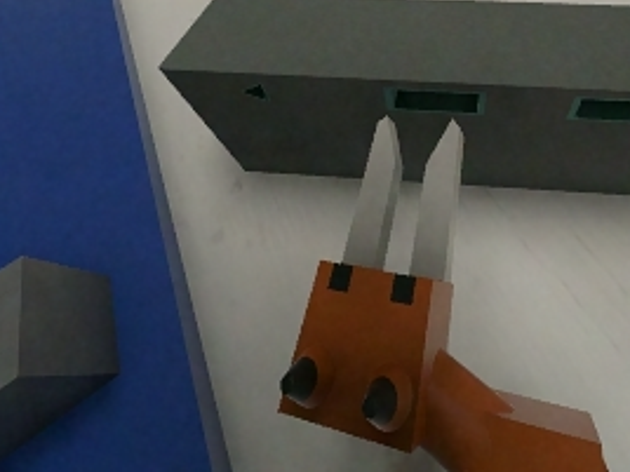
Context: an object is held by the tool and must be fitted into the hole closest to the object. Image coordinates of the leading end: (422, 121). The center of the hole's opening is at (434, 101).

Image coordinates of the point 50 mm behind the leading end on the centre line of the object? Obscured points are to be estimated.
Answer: (373, 396)
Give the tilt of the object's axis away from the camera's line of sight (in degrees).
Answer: 70.7°
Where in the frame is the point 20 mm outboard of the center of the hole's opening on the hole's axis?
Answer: (428, 168)
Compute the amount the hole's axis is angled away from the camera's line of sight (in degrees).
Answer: 55.8°
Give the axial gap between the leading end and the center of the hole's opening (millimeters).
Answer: 11.7 mm
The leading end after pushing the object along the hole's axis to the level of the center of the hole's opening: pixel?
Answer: (426, 84)
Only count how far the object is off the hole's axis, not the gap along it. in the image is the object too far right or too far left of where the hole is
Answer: too far left
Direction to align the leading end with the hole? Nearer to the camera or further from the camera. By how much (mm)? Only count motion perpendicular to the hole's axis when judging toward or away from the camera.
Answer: Further, 7.8 mm
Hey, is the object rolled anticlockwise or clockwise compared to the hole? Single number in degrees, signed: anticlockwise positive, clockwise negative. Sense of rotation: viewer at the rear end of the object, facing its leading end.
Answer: +11.4
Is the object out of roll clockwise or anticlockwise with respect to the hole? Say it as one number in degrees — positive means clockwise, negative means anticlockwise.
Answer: -11.4
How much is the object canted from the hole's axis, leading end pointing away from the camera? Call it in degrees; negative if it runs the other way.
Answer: -11.6
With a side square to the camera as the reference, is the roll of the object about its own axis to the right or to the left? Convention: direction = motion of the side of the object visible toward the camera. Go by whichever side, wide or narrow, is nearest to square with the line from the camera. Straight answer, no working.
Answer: Left
